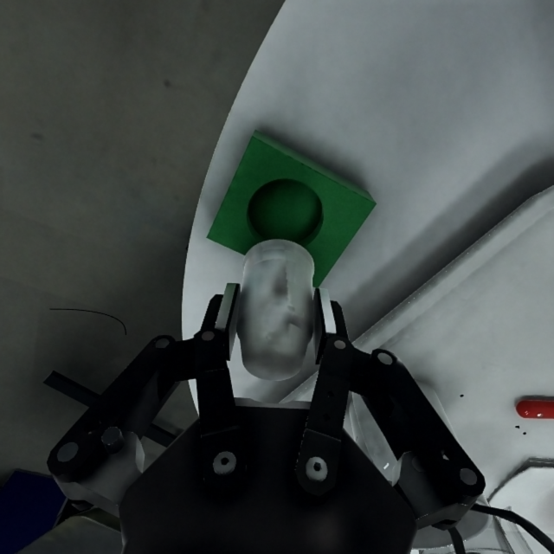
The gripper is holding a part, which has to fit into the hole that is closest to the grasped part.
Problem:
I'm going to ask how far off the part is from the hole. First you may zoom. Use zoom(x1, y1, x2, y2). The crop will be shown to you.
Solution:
zoom(150, 110, 440, 400)
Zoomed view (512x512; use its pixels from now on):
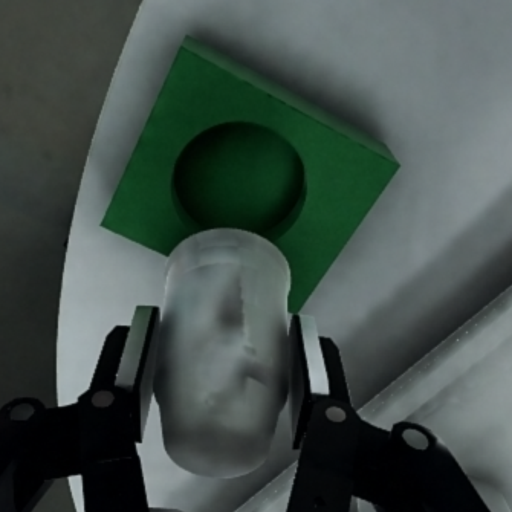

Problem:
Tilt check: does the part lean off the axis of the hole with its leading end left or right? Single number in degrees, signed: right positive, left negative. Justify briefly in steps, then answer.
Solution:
Leading end at [227, 277]
50 mm back along its center line: [220, 392]
If it were straight, that would be at [224, 365]
The difference has a component of 4.6 px left
At about 3.53 px/mm, that's 4.6 / 3.53 = 1.3 mm
Its tail end leans asin(1.3 / 50) = 1° that way, so its leading end points right
Final answer: 1

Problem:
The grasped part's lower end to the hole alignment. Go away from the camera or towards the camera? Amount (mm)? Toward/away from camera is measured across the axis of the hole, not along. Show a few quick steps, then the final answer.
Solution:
Leading end at [227, 277], hole at [238, 189]
Gap along the axis ≈ 9.4 mm
Pushed straight in, it lands at [227, 264]
Its miss has a component of 74.5 px away from the camera
Scale that way ≈ 2.6 px/mm
Offset = 74.5 / 2.6 = 28.7 mm
Final answer: 28.7 mm towards

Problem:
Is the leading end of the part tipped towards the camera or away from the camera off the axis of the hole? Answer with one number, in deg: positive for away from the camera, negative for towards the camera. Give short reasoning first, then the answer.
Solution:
If it were straight, the part would be seen about 30° from end-on
It's seen about 42° from end-on
Its tail end leans 42 - 30 = 12° away from the camera, so its leading end points towards the camera
Final answer: -12
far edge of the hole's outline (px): [237, 250]
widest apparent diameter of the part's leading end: 126 px
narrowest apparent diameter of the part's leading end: 94 px
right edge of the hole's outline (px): [306, 190]
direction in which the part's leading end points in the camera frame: [0.04, -0.69, 0.73]
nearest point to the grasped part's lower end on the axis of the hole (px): [238, 200]
